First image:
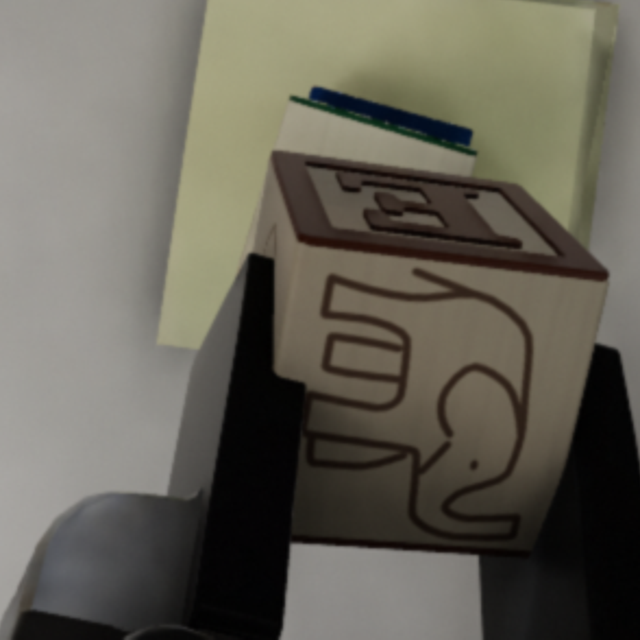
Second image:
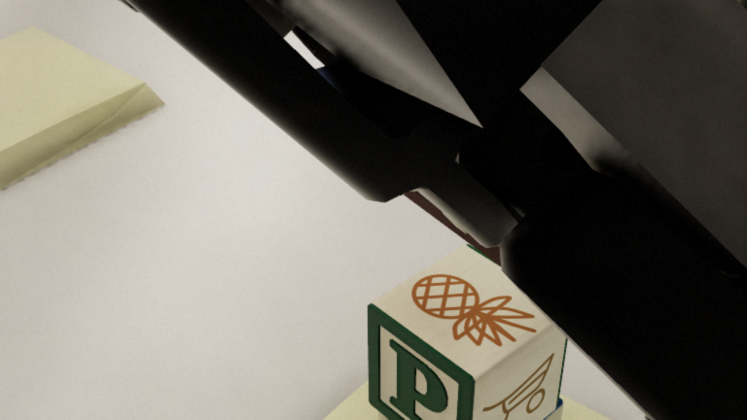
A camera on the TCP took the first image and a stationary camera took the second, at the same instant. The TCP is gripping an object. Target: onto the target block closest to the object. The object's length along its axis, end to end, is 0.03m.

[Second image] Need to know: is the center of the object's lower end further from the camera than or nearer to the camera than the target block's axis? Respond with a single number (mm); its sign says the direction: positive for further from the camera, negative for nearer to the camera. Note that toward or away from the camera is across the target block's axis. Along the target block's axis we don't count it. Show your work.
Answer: Leading end at (491, 171), target block at (469, 305)
Gap along the axis ≈ 37.4 mm
Pushed straight on, it lands at (479, 328)
Its miss has a component of 22.3 px nearer to the camera
Scale that way ≈ 3.39 px/mm
Offset = 22.3 / 3.39 = 6.6 mm
Answer: -6.6

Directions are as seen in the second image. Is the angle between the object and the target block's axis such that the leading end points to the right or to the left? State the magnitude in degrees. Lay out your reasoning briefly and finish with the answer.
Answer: Leading end at (491, 171)
10 mm back along its center line: (501, 135)
If it were straight, that would be at (495, 122)
The difference has a component of 6.6 px to the right
At about 6.0 px/mm, that's 6.6 / 6.0 = 1.1 mm
Its rear end leans asin(1.1 / 10) = 6° that way, so its leading end points to the left
Answer: 6° left

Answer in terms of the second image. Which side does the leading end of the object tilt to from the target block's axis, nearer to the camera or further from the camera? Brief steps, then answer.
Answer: If it were straight, the object would be seen about 56° from end-on
It's seen about 39° from end-on
Its rear end leans 56 - 39 = 17° nearer to the camera, so its leading end points further from the camera
Answer: Further

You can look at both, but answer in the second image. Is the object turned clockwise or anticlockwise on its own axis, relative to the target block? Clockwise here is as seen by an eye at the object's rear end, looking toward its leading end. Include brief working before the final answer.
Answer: Across its leading end, its midline runs from (426, 126) to (560, 219)
Matched to the target block, that would run from (433, 121) to (553, 225)
So it's rolled about 7° anticlockwise
Answer: Anticlockwise
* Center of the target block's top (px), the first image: (355, 218)
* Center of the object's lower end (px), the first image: (374, 288)
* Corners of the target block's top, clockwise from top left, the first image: (288, 93), (480, 151), (422, 344), (230, 284)
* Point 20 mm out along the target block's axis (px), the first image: (344, 230)
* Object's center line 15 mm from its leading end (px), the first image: (398, 341)
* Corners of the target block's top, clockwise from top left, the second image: (365, 302), (466, 241), (574, 308), (472, 381)
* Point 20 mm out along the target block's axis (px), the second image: (474, 226)
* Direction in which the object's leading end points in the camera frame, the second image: [-0.06, 0.58, 0.82]
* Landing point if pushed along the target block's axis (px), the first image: (387, 252)

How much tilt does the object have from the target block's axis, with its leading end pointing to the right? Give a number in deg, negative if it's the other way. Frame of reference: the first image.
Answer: -13
